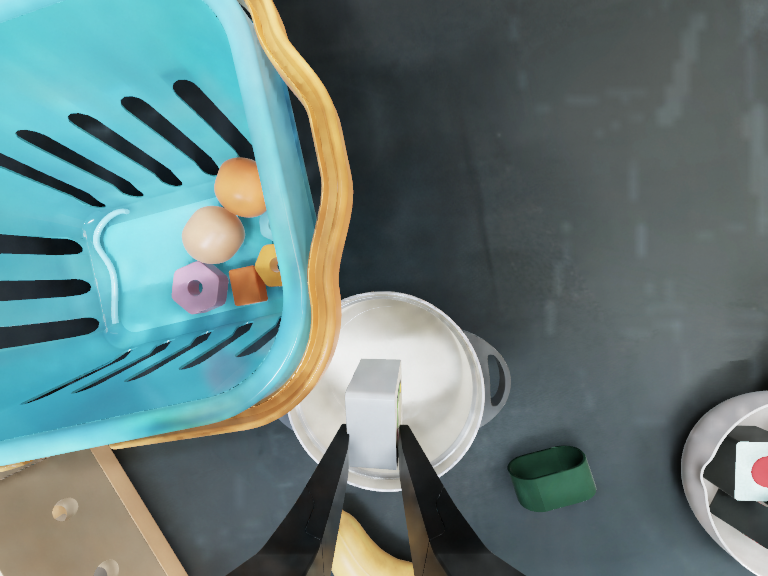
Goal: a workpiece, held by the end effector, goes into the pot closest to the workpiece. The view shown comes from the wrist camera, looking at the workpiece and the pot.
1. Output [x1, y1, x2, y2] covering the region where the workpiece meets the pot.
[140, 156, 560, 576]
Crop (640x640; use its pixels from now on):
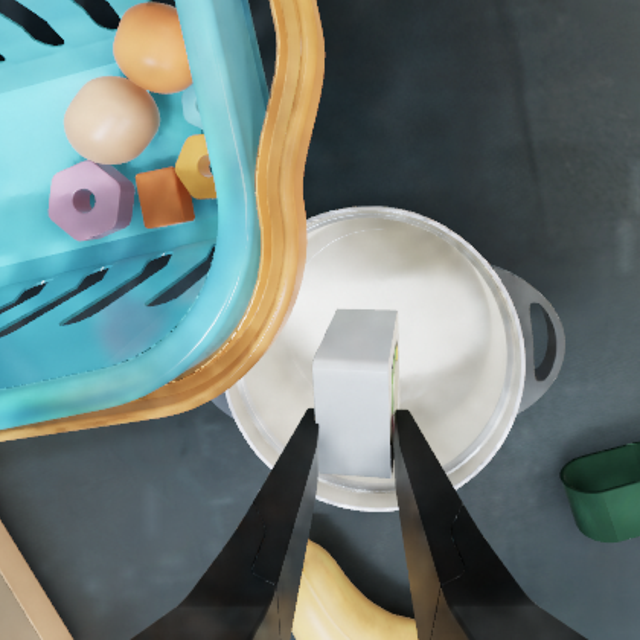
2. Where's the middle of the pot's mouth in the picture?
[368, 359]
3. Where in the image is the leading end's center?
[369, 355]
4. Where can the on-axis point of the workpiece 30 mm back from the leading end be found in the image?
[355, 409]
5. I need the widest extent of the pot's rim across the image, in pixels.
302 px
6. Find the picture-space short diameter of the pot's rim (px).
291 px
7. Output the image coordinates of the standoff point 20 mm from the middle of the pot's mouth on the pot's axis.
[362, 381]
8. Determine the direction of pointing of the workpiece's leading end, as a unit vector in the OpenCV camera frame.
[0.13, -0.21, 0.97]
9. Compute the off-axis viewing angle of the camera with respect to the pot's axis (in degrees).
20.3°
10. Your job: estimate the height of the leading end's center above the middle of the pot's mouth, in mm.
9.8 mm
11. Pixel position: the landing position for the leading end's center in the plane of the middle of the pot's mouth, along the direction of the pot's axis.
[371, 346]
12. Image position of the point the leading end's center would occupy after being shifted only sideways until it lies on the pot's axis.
[365, 369]
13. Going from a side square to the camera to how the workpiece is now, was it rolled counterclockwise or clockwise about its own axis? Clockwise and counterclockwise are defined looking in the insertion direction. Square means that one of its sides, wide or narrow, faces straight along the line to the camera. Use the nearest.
counterclockwise
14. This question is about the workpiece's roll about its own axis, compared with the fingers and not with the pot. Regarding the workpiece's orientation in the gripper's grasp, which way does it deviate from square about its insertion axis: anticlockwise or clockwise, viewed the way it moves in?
Anticlockwise
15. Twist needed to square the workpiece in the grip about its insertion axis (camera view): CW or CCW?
CW
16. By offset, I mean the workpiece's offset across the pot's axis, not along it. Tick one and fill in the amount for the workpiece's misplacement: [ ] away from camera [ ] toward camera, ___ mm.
Toward camera, 5.3 mm
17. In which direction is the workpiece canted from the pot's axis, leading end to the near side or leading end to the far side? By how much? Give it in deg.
near side, 11.3°
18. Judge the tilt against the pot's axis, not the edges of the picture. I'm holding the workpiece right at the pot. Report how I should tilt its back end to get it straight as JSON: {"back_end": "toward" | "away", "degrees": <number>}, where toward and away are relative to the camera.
{"back_end": "toward", "degrees": 11.3}
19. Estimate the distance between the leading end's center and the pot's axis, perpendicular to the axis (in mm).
5.3 mm
